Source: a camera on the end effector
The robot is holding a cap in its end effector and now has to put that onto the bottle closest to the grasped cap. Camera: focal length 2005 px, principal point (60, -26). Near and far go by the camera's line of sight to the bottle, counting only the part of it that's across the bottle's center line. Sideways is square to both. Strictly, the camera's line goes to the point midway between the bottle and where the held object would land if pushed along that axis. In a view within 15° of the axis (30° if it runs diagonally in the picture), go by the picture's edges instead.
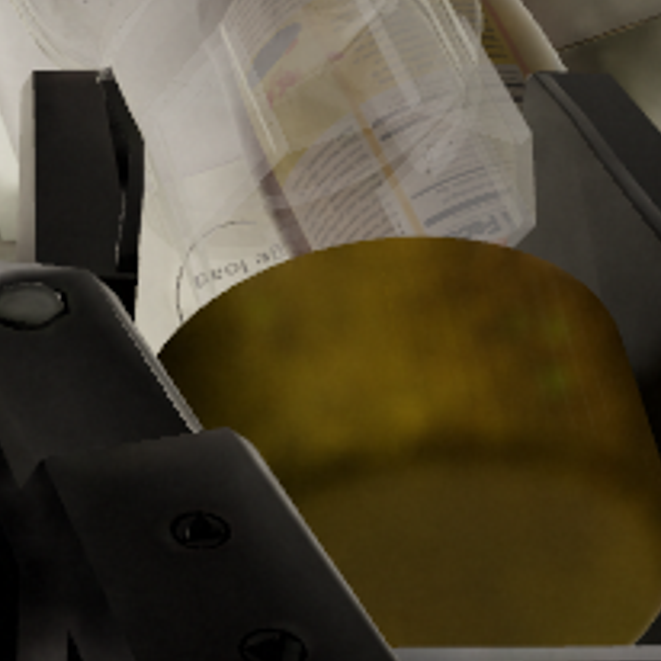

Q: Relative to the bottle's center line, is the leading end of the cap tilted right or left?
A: right
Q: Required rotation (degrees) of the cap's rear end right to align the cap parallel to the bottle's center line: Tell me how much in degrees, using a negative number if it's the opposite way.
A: 9
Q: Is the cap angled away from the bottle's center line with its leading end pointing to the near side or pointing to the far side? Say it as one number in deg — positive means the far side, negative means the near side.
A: 6
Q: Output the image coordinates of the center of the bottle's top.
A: (366, 235)
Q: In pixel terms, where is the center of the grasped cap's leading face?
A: (379, 398)
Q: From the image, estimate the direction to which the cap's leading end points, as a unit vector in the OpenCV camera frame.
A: [-0.05, -0.64, 0.77]
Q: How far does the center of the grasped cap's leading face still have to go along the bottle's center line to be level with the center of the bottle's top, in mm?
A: 14 mm
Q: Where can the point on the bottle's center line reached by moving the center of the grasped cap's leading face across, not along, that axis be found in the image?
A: (433, 381)
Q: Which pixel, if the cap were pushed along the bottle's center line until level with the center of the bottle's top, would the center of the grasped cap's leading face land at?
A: (315, 250)
